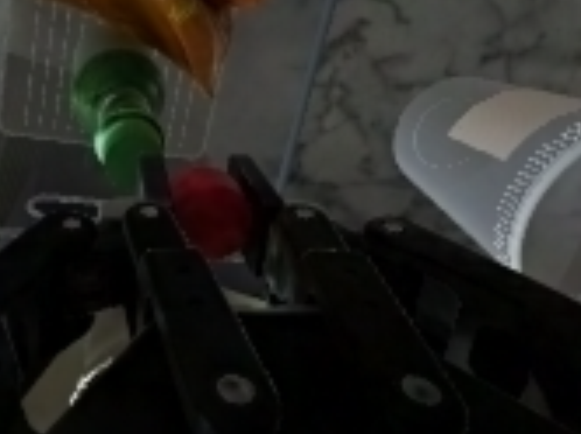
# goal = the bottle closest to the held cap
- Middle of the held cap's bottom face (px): (200, 203)
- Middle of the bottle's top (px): (134, 163)
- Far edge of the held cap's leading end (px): (211, 237)
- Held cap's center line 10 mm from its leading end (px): (207, 220)
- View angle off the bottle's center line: 23°
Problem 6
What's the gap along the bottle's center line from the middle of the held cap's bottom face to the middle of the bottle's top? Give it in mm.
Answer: Can't tell exactly from this far: roughly 19 to 38 mm. A closer look would help.
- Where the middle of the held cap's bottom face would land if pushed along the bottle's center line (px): (183, 167)
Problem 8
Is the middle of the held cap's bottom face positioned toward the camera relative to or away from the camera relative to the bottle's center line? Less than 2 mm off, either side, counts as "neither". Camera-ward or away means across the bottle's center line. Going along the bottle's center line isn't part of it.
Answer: Away
